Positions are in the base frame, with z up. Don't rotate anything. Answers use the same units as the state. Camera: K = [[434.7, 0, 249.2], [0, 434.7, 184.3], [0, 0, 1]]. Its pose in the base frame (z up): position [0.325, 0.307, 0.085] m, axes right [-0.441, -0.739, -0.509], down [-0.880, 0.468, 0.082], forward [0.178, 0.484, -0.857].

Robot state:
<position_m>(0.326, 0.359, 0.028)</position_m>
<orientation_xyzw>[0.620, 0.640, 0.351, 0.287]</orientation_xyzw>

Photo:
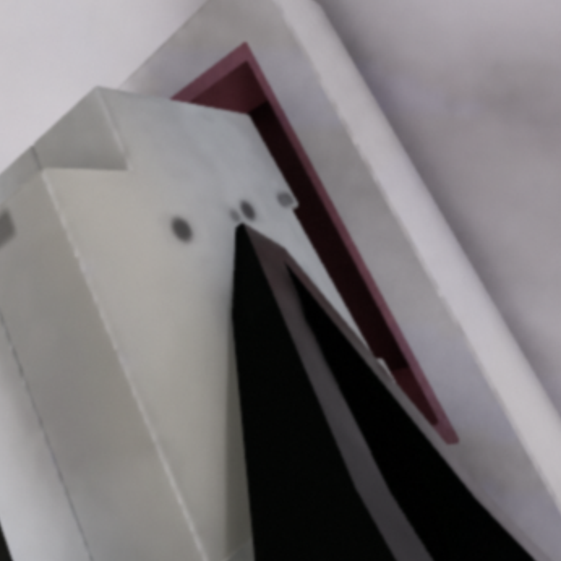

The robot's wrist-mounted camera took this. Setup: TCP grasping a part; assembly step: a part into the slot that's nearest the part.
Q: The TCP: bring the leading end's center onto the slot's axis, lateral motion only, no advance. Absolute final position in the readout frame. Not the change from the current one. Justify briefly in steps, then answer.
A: Now at (0.326, 0.359, 0.028)
Move by (0.006, -0.001, 0.000)
x: 0.326 + 0.006 = 0.332
y: 0.359 - 0.001 = 0.358
z: 0.028 + 0.000 = 0.028
=> (0.332, 0.358, 0.028)
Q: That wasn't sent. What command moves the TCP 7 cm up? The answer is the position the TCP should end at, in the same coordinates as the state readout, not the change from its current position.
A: (0.326, 0.359, 0.098)
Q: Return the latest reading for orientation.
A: [0.620, 0.640, 0.351, 0.287]
